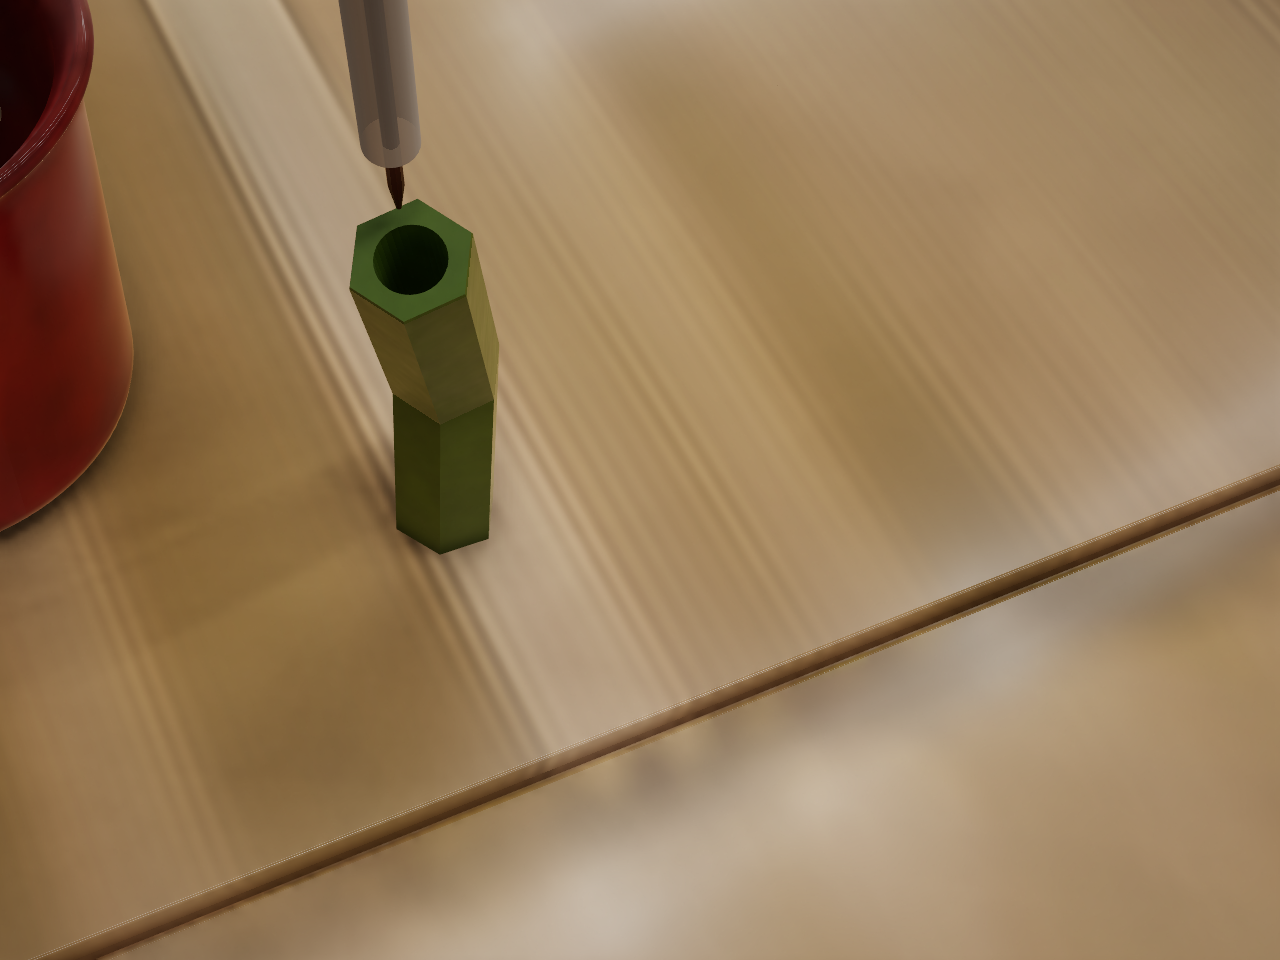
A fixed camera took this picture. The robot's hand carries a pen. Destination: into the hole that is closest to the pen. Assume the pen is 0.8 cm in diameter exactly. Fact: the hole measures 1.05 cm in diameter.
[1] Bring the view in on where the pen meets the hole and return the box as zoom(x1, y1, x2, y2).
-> zoom(260, 70, 560, 370)
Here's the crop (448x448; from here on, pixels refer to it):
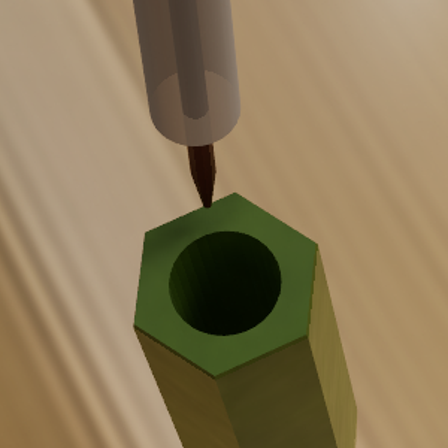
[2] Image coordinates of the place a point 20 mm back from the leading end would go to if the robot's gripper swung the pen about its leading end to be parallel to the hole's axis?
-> [176, 107]
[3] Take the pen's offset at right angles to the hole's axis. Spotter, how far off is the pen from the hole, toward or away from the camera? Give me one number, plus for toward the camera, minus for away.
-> -6.9 mm
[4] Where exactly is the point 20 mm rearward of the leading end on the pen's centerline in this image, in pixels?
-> [191, 82]
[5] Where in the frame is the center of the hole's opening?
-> [225, 283]
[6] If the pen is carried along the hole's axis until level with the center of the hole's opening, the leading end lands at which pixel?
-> [211, 216]
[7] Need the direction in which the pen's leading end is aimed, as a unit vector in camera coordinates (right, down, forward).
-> [-0.05, 0.40, 0.91]
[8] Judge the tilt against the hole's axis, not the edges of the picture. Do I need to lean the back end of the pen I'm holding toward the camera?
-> Yes.
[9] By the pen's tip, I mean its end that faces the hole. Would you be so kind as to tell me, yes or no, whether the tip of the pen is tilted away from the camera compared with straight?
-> No
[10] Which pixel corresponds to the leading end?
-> [207, 204]
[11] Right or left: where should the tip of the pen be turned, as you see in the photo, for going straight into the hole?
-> right
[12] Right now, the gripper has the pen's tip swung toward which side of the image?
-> Left
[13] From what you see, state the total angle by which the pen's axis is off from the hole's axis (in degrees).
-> 8.0
